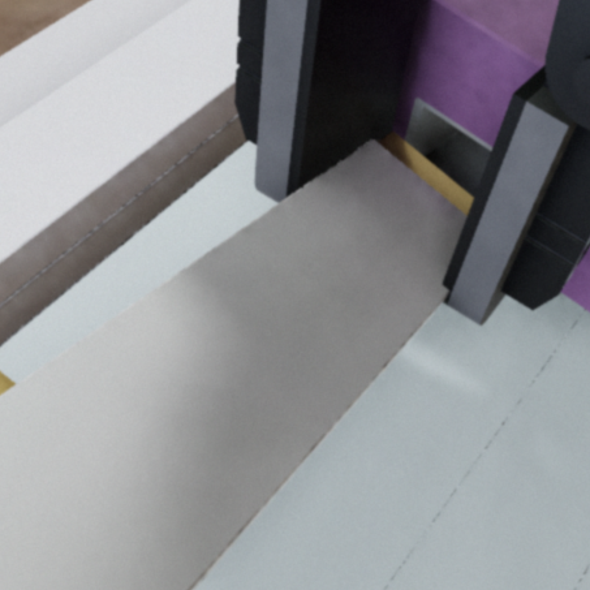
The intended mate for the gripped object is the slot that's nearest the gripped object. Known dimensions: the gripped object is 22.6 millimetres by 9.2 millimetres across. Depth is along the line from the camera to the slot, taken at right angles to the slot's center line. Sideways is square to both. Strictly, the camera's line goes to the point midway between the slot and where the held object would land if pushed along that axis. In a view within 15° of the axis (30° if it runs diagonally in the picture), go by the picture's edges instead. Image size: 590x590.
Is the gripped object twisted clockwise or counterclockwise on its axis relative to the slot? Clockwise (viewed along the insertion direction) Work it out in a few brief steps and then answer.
Across its leading end, its midline runs from [387, 139] to [501, 234]
Matched to the slot, that would run from [382, 150] to [507, 224]
So it's rolled about 11° clockwise
Answer: clockwise
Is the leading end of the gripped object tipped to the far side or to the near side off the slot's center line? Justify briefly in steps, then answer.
If it were straight, the gripped object would be seen about 47° from end-on
It's seen about 42° from end-on
Its back end leans 47 - 42 = 5° to the near side, so its leading end points to the far side
Answer: far side
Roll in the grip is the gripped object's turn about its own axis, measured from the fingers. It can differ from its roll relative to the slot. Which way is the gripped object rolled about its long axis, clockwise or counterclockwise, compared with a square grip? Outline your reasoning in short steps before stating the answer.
Across its leading end, its midline runs from [387, 139] to [501, 234]
Square in the fingers, that would run from [382, 150] to [507, 224]
So it's rolled about 12° clockwise
Answer: clockwise
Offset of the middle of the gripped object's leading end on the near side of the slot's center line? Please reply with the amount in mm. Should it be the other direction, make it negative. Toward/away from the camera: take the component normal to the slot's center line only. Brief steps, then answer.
Leading end at [444, 187], slot at [480, 181]
Gap along the axis ≈ 6.0 mm
Pushed straight in, it lands at [467, 170]
Its miss has a component of 3.6 px to the far side
Scale that way ≈ 4.48 px/mm
Offset = 3.6 / 4.48 = 0.8 mm
Answer: -0.8
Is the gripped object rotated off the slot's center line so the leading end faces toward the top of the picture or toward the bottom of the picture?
up
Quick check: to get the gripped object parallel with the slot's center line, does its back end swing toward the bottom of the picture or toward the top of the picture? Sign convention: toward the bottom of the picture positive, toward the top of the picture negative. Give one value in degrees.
-3
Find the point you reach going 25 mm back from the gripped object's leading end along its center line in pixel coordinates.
[344, 277]
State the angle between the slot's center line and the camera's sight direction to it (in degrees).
45
